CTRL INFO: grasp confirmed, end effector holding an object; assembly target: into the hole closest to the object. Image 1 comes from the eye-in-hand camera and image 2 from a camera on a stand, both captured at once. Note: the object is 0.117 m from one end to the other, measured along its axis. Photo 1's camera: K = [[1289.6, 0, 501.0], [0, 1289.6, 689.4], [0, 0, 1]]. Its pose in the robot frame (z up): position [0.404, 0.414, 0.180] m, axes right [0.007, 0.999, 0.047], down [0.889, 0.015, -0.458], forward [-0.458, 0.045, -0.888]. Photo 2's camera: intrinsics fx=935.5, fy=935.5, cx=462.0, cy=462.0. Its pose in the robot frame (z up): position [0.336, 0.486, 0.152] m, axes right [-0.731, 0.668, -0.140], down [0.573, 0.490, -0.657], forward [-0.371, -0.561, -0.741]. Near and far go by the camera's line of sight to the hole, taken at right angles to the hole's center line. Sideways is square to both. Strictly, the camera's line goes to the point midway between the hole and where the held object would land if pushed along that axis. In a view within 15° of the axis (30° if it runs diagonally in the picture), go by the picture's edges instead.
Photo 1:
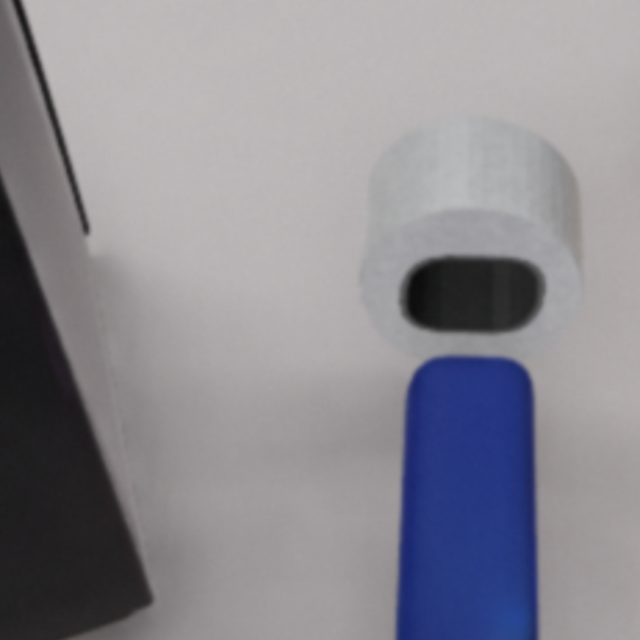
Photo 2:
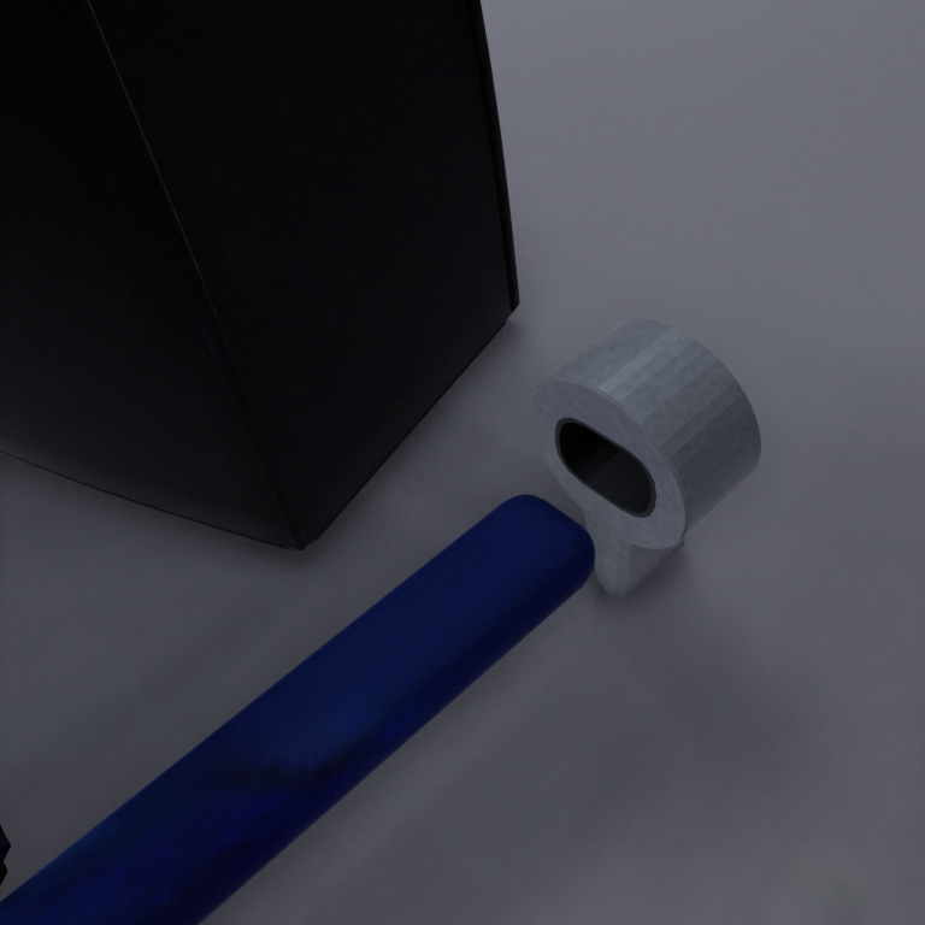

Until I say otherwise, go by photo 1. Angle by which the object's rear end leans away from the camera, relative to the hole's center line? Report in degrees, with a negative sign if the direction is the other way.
-1
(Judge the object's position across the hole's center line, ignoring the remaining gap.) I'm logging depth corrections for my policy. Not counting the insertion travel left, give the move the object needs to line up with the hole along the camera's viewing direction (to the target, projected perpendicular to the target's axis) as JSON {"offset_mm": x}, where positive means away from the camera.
{"offset_mm": -6}
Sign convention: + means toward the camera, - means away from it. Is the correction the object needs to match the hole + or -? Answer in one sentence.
The correction is +.
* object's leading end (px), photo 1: (469, 371)
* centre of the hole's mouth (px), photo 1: (472, 296)
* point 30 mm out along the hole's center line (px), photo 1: (471, 459)
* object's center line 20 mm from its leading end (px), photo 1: (468, 478)
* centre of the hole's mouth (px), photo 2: (603, 467)
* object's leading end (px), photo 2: (566, 524)
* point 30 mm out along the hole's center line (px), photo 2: (466, 583)
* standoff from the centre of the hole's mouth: 9 mm
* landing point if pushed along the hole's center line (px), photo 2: (603, 492)
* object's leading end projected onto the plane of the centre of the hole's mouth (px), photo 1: (469, 326)
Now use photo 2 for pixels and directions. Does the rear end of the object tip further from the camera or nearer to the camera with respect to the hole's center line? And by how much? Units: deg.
1 deg nearer
